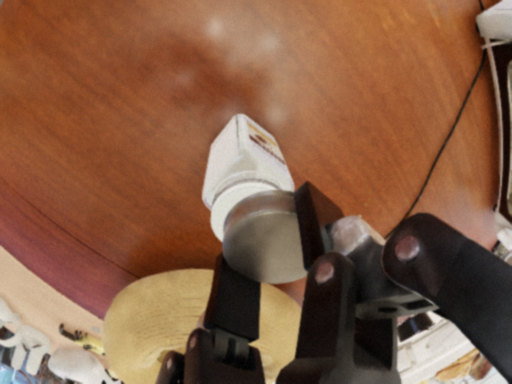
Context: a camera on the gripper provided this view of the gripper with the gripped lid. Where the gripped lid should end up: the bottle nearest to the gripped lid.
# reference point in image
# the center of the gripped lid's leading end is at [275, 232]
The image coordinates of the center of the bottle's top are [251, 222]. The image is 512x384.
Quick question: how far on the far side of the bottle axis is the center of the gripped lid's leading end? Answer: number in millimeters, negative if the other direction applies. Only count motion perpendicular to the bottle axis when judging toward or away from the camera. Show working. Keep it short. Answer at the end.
Leading end at [275, 232], bottle at [251, 222]
Gap along the axis ≈ 14.1 mm
Pushed straight on, it lands at [270, 212]
Its miss has a component of 6.6 px towards the camera
Scale that way ≈ 1.62 px/mm
Offset = 6.6 / 1.62 = 4.1 mm
So: -4.1
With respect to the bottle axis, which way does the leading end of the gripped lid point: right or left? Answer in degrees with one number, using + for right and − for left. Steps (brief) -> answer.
Leading end at [275, 232]
10 mm back along its center line: [276, 249]
If it were straight, that would be at [279, 249]
The difference has a component of 3.0 px left
At about 2.51 px/mm, that's 3.0 / 2.51 = 1.2 mm
Its back end leans asin(1.2 / 10) = 7° that way, so its leading end points right
So: 7
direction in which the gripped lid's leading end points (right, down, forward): [0.03, -0.55, 0.84]
